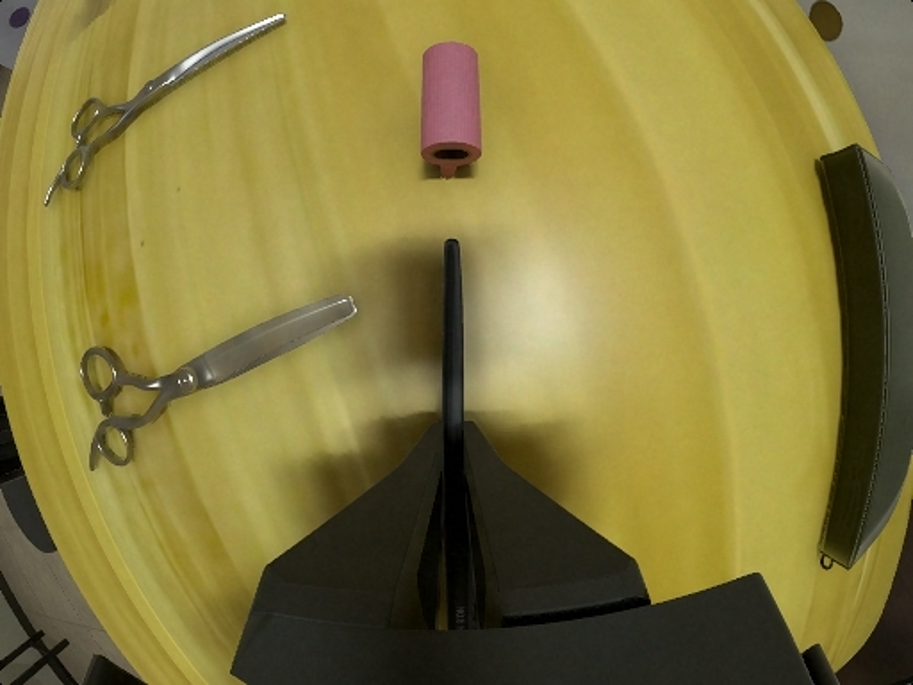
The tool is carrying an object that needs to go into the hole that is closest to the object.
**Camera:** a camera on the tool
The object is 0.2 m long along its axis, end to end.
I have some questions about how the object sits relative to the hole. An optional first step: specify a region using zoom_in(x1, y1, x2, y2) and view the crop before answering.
zoom_in(330, 80, 600, 350)
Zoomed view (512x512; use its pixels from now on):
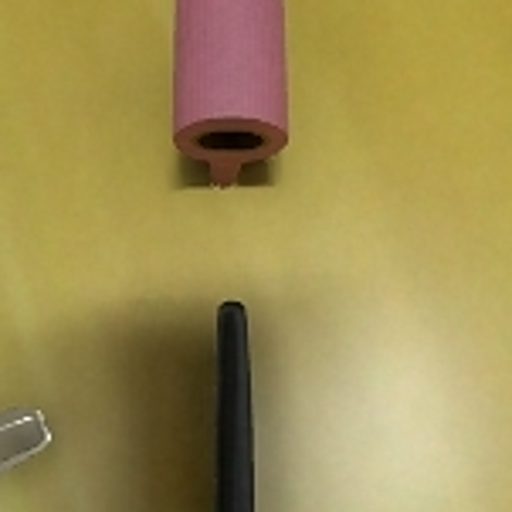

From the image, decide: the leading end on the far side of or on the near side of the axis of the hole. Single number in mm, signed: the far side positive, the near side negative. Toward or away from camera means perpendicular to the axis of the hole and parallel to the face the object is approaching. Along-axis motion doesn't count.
8.0

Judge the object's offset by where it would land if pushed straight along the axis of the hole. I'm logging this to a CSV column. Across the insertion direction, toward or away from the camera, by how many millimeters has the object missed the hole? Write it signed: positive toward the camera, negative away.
-8.0
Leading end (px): (231, 300)
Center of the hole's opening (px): (230, 141)
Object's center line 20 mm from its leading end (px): (231, 426)
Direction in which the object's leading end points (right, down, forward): [0.00, -1.00, -0.04]
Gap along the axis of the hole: 24.1 mm
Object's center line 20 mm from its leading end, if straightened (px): (233, 426)
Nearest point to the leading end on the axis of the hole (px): (232, 289)
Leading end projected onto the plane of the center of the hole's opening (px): (230, 160)
